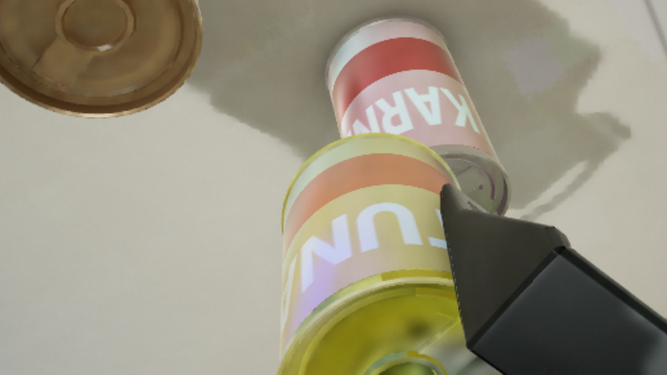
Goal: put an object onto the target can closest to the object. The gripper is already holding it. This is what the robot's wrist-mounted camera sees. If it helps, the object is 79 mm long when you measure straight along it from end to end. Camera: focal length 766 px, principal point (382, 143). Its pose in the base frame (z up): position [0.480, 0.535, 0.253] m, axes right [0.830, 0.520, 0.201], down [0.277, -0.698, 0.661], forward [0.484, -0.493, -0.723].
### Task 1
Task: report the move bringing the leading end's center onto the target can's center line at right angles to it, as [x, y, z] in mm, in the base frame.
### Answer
[36.2, -8.2, 0.0]
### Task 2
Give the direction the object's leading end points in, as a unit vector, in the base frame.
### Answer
[0.26, -0.25, -0.93]
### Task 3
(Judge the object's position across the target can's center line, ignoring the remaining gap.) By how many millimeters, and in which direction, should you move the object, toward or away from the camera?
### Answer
31.3 mm away from the camera
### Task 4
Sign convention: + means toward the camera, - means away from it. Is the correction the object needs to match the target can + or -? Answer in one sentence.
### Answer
The correction is -.
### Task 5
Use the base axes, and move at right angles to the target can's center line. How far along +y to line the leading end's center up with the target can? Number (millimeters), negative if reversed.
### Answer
-8.2
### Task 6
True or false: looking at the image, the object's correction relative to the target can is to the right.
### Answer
True
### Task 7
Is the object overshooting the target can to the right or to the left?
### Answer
left
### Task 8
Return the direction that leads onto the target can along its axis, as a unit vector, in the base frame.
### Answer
[0.00, 0.00, -1.00]
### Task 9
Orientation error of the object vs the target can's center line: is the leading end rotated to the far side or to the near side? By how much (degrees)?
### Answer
21° to the far side
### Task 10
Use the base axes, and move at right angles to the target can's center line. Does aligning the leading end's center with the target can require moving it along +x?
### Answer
Yes
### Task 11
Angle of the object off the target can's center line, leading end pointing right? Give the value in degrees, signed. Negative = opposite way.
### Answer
0
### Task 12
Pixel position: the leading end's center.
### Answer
(373, 217)
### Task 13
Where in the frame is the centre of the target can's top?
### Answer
(436, 209)
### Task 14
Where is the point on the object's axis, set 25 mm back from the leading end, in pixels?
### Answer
(382, 260)
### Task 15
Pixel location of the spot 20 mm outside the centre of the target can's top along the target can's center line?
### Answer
(452, 254)
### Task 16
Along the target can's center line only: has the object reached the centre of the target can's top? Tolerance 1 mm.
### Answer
No
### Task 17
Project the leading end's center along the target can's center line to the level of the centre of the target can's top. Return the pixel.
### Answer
(359, 165)
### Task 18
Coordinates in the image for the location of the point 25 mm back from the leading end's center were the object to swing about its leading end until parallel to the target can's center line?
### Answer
(391, 284)
